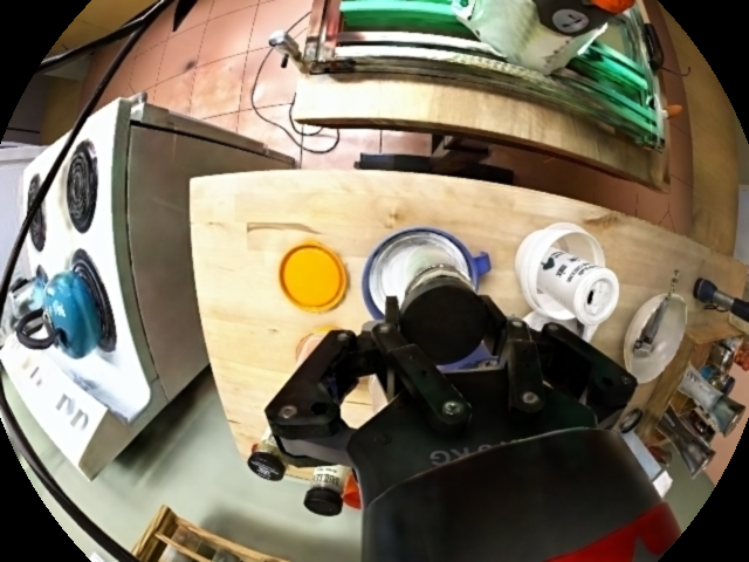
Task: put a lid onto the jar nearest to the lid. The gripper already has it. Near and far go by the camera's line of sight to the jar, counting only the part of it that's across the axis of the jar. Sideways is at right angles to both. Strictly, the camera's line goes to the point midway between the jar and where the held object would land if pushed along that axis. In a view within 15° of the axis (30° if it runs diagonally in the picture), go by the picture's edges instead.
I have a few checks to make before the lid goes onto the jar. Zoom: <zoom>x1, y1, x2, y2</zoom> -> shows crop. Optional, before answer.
<zoom>380, 250, 540, 410</zoom>
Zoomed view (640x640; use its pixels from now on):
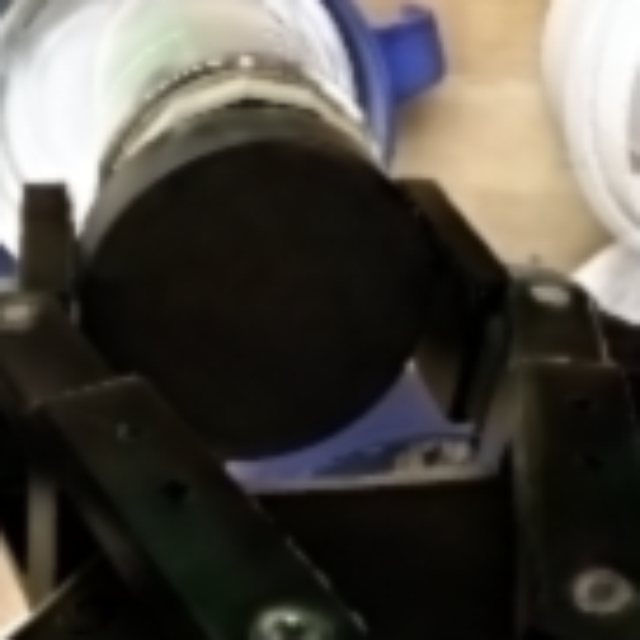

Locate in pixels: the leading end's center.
(244, 272)

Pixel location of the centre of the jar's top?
(252, 222)

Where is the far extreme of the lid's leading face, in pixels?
(291, 406)

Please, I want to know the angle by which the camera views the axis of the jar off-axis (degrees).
23.3 degrees

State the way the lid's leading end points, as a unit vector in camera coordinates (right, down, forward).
[0.04, -0.30, 0.95]

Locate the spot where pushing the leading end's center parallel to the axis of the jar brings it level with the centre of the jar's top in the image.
(229, 227)

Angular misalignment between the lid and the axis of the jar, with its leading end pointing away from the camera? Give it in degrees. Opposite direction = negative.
-2.0

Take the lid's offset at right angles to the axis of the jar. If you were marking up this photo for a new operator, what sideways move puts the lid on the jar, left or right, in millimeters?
Right, 3.7 mm

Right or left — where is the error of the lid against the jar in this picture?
Left

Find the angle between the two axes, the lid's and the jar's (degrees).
3.1 degrees
